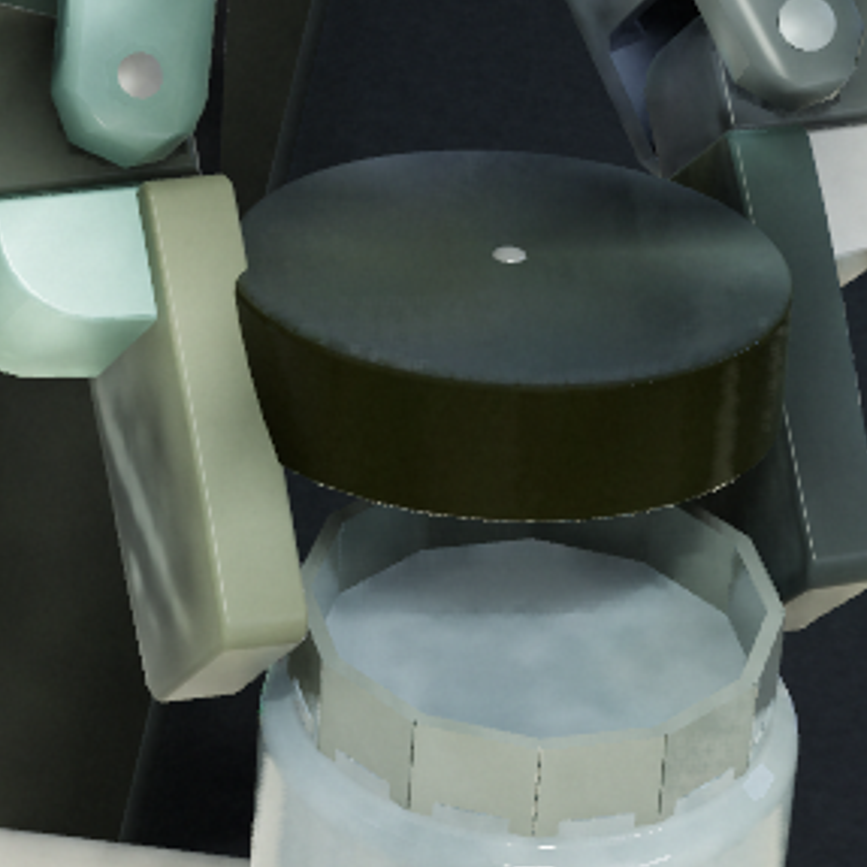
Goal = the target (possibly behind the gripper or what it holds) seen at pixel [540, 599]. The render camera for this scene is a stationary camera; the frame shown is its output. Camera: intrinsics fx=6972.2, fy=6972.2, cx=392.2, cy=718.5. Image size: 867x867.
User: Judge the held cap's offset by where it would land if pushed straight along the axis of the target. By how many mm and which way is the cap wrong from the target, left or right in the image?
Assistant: 4.4 mm left
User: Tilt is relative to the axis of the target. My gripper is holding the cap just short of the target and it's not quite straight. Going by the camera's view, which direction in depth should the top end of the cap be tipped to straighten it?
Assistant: Toward the camera
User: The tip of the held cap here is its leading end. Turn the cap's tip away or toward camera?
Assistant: away
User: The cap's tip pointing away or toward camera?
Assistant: toward
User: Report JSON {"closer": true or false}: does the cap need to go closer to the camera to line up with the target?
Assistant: {"closer": true}
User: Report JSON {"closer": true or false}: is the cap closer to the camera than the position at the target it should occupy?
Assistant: {"closer": false}
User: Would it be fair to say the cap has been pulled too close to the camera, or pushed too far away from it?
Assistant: pushed
